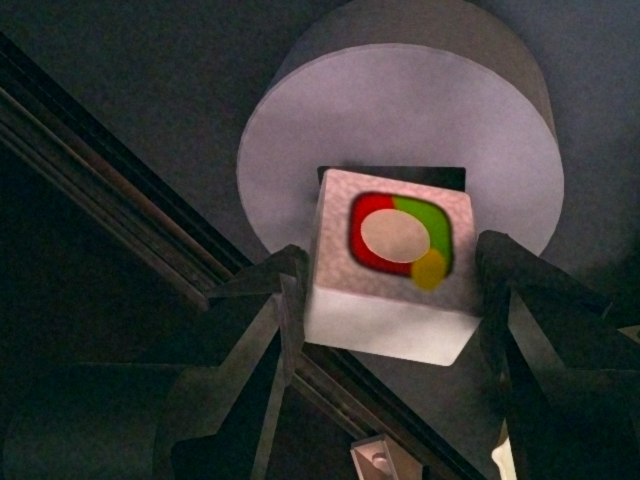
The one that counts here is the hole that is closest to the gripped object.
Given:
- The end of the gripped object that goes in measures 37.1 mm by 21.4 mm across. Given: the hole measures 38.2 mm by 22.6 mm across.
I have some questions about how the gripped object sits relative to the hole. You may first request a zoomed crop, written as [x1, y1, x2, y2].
[260, 130, 530, 400]
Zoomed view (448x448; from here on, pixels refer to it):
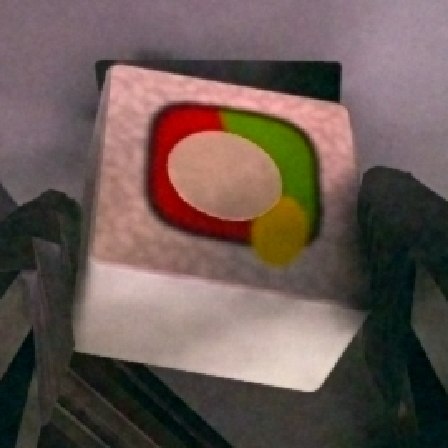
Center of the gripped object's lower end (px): (214,128)
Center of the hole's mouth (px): (217,119)
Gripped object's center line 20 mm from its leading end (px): (211,229)
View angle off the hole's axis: 36.6°
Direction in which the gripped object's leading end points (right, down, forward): [0.09, -0.75, 0.65]
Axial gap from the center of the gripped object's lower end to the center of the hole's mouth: 5.7 mm
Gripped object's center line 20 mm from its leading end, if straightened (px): (198,213)
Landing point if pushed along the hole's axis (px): (218,107)
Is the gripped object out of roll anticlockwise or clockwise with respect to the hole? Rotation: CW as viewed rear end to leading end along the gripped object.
Clockwise
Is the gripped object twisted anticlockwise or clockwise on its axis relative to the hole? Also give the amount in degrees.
16.9° clockwise
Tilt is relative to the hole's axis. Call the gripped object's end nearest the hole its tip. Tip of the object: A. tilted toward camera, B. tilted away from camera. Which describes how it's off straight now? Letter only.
A
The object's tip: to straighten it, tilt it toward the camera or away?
Away, by 8.2°.
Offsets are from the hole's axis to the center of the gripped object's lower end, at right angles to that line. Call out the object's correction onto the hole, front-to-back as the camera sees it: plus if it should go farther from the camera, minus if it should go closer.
+2.3 mm
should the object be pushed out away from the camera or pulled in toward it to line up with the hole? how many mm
pushed out away from the camera, 2.3 mm
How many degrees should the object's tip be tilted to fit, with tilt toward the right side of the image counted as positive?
6.5°
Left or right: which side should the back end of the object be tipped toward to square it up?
Left
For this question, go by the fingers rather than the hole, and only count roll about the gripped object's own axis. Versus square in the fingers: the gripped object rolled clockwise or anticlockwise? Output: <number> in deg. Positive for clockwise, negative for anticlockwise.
14.1
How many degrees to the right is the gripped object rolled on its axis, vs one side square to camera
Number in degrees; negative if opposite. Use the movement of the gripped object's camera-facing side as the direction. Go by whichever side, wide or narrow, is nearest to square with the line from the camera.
12.8
